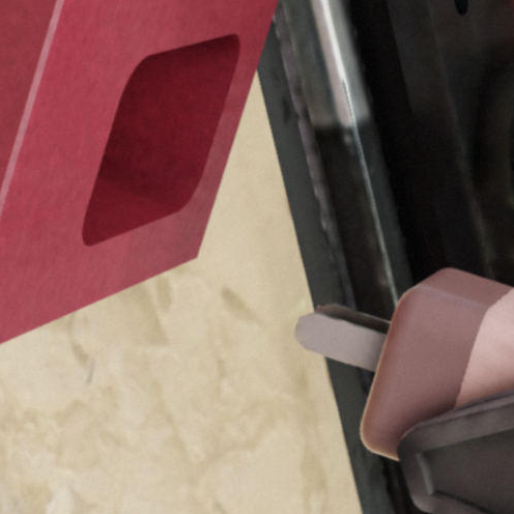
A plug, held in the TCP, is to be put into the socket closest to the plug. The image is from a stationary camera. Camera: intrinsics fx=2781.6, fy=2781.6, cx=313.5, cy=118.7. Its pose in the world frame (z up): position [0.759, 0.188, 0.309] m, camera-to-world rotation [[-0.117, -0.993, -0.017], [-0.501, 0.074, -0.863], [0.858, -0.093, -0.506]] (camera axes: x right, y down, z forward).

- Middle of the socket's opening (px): (164, 137)
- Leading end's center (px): (304, 321)
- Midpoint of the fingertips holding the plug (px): (456, 464)
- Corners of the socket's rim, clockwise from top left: (132, 59), (247, 29), (192, 206), (73, 252)
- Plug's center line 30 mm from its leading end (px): (478, 378)
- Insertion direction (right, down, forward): [-0.89, -0.36, 0.29]
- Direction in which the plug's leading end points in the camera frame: [-0.94, -0.30, 0.18]
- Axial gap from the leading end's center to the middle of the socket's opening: 26 mm
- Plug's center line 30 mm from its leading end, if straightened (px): (470, 392)
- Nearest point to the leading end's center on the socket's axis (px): (309, 197)
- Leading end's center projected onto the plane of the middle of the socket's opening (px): (167, 262)

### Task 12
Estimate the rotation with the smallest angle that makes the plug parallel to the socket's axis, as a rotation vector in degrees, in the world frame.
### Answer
[-6, -3, -4]

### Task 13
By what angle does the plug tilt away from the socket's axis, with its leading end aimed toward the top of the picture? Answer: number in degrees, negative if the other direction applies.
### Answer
-5

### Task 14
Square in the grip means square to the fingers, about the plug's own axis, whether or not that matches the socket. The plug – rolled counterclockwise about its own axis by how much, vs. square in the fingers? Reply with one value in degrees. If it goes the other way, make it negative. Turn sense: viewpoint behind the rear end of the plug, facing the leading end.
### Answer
-12

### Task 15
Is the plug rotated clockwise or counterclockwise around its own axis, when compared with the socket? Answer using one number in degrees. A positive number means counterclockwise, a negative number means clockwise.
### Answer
-7

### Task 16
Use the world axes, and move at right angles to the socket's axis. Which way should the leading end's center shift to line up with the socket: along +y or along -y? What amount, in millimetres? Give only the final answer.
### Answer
+y, 19 mm

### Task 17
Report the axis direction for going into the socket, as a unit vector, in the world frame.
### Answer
[0.46, 0.17, -0.87]

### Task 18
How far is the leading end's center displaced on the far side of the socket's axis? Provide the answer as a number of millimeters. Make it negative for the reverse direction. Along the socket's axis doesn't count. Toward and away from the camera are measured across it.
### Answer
26

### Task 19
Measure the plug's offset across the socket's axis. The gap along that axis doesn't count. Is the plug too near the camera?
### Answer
No

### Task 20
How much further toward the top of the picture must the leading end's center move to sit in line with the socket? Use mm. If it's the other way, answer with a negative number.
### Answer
18

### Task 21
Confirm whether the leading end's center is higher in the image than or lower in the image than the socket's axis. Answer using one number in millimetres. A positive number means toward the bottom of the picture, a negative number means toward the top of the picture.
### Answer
18

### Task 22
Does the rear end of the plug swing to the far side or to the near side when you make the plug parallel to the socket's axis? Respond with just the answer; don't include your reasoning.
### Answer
Near side

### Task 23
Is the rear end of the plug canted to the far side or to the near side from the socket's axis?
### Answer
Far side
